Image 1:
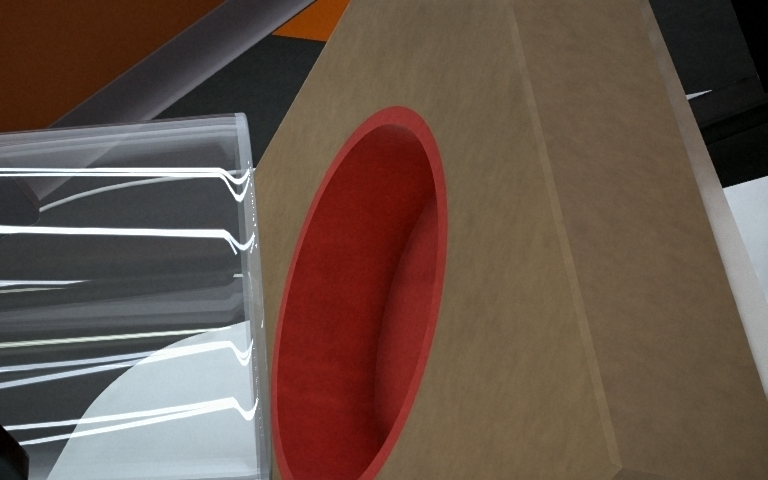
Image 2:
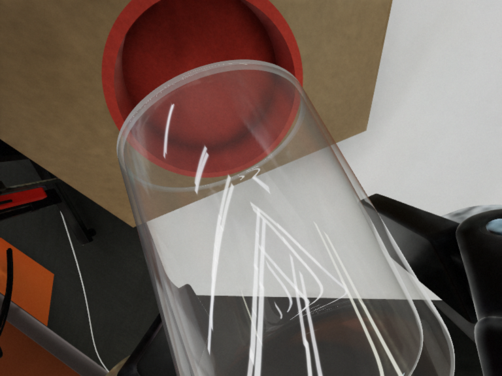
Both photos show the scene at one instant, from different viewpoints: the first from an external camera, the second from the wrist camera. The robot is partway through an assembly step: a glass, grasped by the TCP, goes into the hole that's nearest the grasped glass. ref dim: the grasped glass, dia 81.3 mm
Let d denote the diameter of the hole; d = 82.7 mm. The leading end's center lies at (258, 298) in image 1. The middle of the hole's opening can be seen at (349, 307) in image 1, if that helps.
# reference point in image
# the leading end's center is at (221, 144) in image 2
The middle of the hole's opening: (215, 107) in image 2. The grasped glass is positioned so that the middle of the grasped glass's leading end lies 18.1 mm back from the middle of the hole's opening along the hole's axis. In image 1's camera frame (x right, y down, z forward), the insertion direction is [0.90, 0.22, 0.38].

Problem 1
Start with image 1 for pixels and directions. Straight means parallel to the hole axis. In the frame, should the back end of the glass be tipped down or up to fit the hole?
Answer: up

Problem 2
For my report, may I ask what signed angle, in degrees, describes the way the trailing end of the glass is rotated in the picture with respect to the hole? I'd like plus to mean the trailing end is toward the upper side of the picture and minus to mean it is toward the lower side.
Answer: -17°

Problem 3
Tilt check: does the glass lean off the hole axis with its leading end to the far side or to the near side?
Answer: Near side

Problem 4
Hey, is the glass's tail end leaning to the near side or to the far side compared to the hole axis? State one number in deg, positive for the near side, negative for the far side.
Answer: -17

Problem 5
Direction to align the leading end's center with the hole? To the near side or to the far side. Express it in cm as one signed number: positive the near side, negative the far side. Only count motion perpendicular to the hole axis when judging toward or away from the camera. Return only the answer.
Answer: 0.84

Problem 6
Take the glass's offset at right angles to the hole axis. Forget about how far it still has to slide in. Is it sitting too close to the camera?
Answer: No

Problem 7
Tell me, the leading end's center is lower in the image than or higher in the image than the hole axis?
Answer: Lower

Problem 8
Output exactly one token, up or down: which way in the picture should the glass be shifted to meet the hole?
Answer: up
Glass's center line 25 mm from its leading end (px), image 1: (143, 307)
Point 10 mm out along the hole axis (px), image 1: (307, 298)
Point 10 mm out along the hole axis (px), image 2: (219, 117)
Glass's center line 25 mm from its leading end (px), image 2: (242, 192)
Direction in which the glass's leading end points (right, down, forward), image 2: [-0.39, -0.87, 0.30]
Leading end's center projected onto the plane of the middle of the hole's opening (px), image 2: (214, 124)
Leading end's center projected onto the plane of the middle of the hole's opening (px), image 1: (333, 314)

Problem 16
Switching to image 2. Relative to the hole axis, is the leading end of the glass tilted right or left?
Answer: Left

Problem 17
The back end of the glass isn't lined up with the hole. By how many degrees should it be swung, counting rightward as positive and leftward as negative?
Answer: -3°
